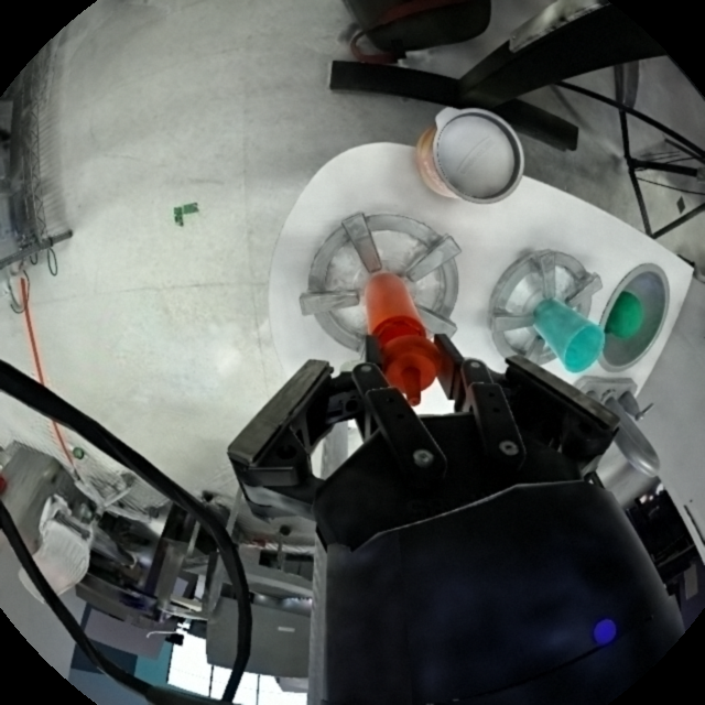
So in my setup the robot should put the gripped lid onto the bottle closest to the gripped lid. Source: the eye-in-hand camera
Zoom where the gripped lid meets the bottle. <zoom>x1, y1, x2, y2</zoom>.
<zoom>330, 300, 460, 430</zoom>
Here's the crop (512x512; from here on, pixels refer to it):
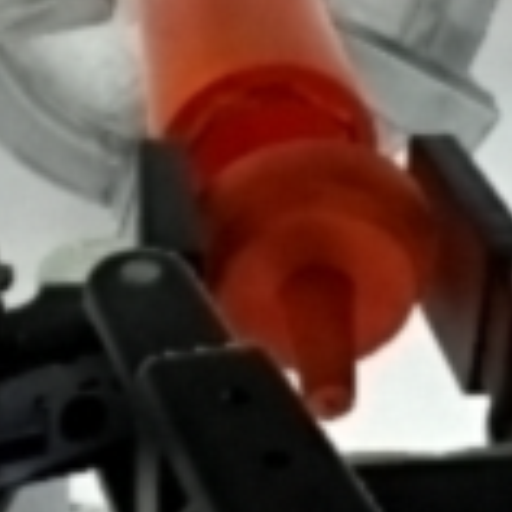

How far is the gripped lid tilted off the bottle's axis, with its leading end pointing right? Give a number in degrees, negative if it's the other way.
3

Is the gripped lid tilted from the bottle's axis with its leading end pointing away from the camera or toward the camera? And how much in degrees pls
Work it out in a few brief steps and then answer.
If it were straight, the gripped lid would be seen about 36° from end-on
It's seen about 39° from end-on
Its back end leans 39 - 36 = 3° away from the camera, so its leading end points toward the camera
Answer: 3° toward
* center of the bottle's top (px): (271, 177)
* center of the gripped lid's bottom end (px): (306, 242)
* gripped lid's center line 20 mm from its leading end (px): (327, 339)
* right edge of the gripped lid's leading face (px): (428, 209)
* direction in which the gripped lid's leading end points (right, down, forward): [0.01, -0.59, 0.81]
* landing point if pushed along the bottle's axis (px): (285, 175)
